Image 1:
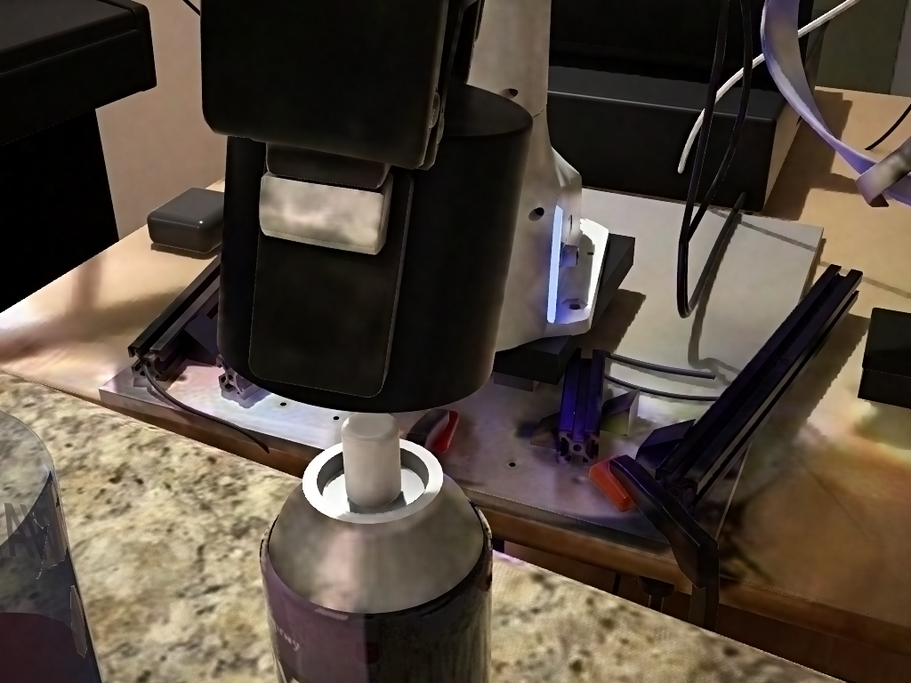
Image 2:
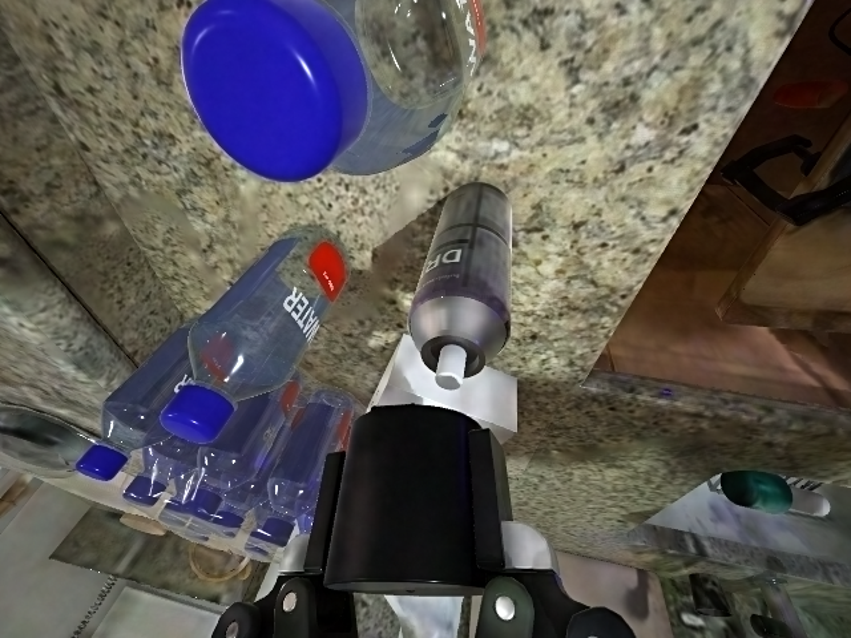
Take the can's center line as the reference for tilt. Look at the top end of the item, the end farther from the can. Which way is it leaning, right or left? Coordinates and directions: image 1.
Right
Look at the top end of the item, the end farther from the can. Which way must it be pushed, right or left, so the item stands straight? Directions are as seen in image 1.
Left
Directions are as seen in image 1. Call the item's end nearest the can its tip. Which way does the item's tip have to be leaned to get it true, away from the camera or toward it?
Away
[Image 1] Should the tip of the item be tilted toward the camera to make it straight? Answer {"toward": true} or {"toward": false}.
{"toward": false}
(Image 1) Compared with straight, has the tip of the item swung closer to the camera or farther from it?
closer
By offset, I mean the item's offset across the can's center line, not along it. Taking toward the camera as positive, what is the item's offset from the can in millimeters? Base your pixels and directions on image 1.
9.3 mm
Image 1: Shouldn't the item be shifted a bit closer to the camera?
No
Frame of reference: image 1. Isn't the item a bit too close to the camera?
Yes
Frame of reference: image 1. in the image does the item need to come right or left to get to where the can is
right
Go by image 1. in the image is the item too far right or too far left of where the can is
too far left
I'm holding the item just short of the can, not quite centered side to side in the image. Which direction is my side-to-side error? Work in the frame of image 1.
Leftward.
